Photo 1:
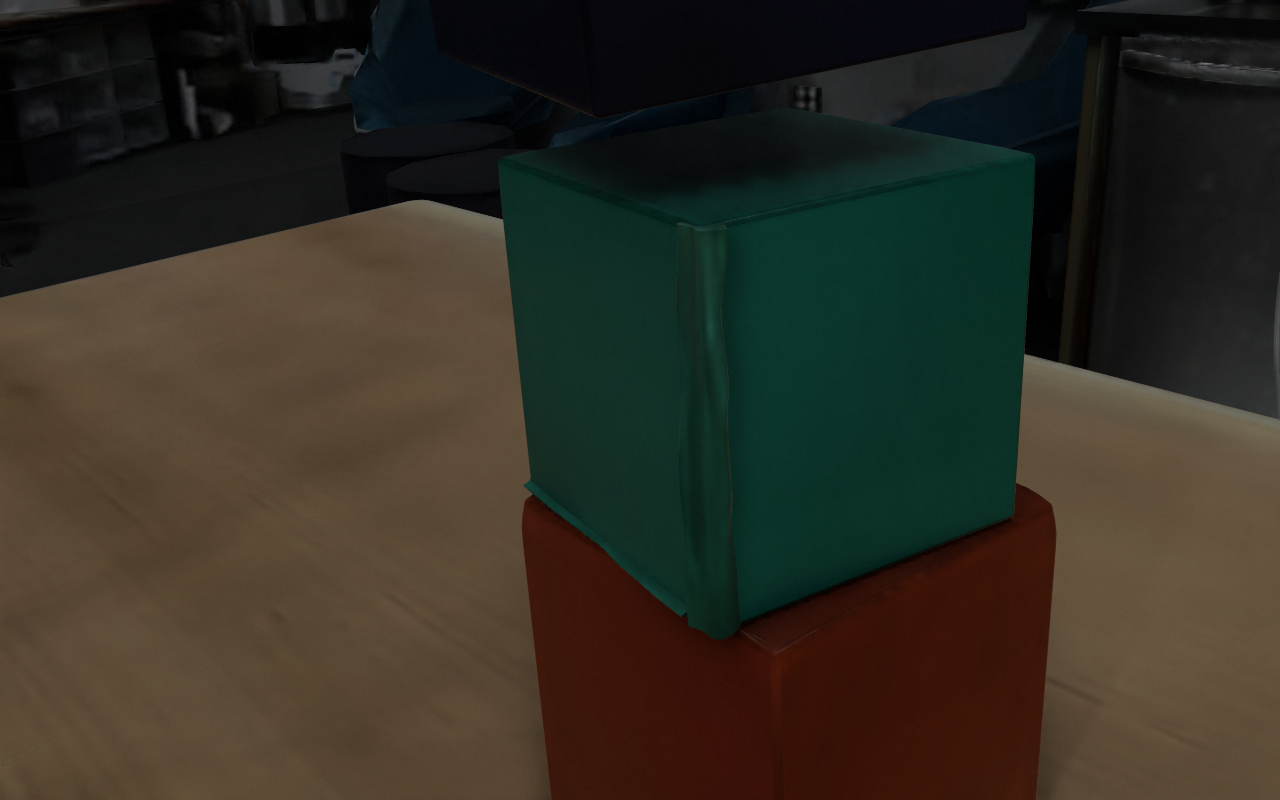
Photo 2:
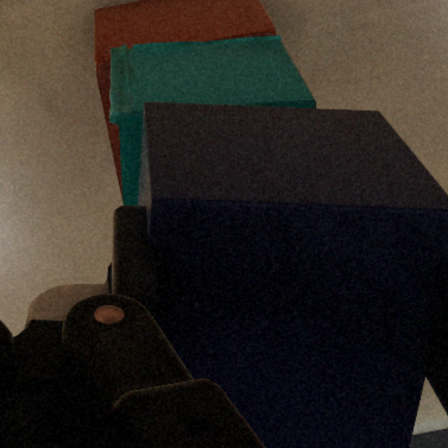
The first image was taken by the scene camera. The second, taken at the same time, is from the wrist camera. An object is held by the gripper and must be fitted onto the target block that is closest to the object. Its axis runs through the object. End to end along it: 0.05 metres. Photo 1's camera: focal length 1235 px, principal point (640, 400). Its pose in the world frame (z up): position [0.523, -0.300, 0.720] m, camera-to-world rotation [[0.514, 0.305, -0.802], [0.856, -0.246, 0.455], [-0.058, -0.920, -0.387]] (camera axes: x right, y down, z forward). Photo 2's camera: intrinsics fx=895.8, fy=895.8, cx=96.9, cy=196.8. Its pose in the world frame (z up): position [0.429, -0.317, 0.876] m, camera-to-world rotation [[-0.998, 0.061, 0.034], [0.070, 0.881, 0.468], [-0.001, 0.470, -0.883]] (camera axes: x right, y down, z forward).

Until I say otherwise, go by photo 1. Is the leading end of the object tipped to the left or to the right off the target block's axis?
Right
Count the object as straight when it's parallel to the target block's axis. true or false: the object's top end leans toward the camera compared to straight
true
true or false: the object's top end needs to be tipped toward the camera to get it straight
false
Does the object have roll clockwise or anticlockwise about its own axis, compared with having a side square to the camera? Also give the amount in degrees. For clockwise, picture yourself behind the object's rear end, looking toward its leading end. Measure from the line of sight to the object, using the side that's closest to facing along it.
Anticlockwise, 27°
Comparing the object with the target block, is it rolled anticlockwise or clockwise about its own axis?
Clockwise
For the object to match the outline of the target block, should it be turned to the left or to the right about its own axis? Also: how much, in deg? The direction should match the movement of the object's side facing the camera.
Right, 6°
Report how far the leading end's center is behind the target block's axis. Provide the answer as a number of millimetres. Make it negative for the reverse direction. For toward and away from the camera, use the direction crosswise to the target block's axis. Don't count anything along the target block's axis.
4.5
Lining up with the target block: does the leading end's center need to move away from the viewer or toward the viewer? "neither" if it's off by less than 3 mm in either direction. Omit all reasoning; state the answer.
Toward
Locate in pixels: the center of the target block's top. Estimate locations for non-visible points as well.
(755, 155)
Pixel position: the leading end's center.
(707, 44)
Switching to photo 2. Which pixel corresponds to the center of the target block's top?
(213, 194)
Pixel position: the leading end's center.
(249, 211)
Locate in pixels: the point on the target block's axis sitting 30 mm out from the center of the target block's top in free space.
(230, 263)
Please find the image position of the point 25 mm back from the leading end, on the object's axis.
(266, 266)
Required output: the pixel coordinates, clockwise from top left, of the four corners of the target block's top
(109, 112), (318, 98), (309, 269), (121, 280)
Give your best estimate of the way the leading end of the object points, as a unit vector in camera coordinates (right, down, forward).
[0.03, -0.41, 0.91]
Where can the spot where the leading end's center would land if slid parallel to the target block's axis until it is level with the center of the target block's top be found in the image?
(242, 186)
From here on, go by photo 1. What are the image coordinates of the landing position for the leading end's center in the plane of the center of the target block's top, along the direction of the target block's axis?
(711, 149)
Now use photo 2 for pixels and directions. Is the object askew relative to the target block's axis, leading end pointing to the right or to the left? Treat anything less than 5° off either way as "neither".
neither
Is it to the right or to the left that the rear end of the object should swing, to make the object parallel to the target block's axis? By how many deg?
0°
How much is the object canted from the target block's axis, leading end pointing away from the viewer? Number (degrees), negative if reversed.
4
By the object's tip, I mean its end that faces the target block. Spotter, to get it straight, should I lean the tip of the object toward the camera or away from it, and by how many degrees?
Toward the camera, 4°
